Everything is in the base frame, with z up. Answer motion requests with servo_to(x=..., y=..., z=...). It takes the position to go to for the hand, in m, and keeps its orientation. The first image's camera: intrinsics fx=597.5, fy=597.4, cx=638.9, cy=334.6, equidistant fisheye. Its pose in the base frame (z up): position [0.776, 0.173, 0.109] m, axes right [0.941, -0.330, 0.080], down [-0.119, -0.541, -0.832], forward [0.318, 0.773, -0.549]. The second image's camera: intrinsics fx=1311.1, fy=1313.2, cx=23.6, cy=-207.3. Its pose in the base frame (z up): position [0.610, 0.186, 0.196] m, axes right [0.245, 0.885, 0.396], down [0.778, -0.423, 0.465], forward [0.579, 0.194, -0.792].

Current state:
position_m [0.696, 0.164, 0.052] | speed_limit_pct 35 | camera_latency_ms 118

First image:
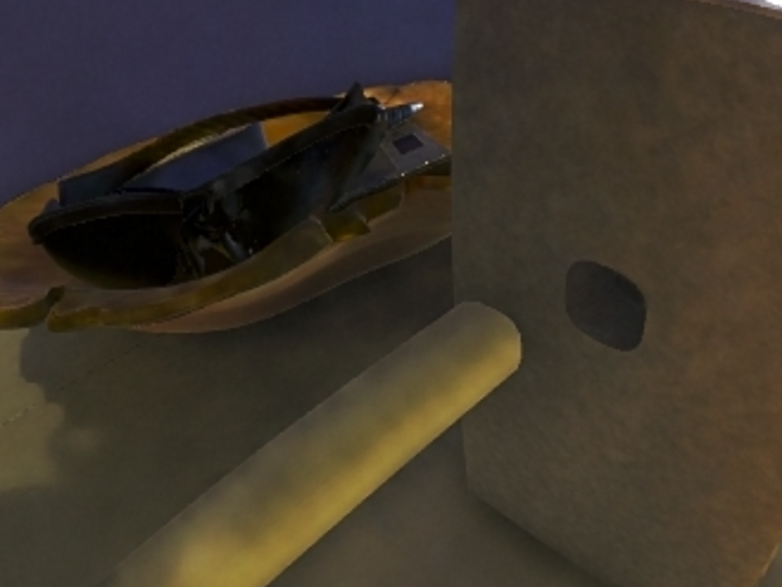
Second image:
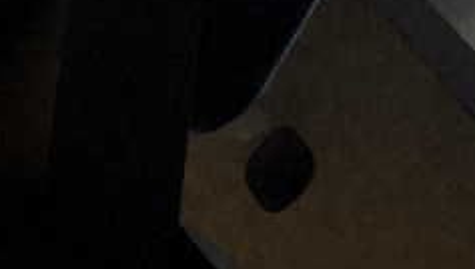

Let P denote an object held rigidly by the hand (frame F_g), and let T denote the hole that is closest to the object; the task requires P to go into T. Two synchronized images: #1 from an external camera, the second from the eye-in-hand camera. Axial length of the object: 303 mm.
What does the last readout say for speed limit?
35%
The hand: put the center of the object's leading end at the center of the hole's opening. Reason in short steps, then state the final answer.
Now at [0.696, 0.164, 0.052]
Move by [0.015, 0.001, 0.001]
x: 0.696 + 0.015 = 0.711
y: 0.164 + 0.001 = 0.165
z: 0.052 + 0.001 = 0.053
Final answer: servo_to(x=0.711, y=0.165, z=0.053)
